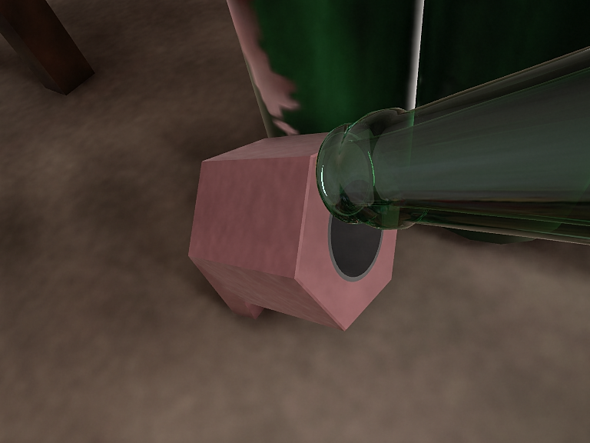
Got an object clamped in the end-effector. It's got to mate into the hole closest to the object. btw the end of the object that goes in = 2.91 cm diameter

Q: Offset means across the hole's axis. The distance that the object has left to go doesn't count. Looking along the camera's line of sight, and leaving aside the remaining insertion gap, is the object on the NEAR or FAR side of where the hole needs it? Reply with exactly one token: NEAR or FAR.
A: NEAR
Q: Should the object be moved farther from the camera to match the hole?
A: Yes
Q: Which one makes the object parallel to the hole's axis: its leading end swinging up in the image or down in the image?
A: up
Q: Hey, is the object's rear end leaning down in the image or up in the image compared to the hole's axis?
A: up
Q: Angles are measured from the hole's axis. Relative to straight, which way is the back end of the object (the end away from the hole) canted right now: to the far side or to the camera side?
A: Camera side
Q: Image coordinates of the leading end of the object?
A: (346, 174)
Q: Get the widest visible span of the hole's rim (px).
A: 98
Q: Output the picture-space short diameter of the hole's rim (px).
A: 50
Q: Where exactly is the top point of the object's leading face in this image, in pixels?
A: (346, 126)
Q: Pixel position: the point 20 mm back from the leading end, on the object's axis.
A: (412, 168)
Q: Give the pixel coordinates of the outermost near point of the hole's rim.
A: (330, 229)
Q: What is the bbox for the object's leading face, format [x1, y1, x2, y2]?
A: [312, 126, 375, 222]
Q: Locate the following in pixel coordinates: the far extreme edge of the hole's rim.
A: (381, 227)
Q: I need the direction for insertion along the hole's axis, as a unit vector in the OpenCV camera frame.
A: [-0.76, -0.07, 0.64]
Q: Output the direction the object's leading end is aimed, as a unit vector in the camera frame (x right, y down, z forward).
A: [-0.67, -0.01, 0.74]
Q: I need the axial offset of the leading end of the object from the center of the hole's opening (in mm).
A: 4
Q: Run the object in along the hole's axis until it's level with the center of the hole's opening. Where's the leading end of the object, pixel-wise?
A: (335, 175)
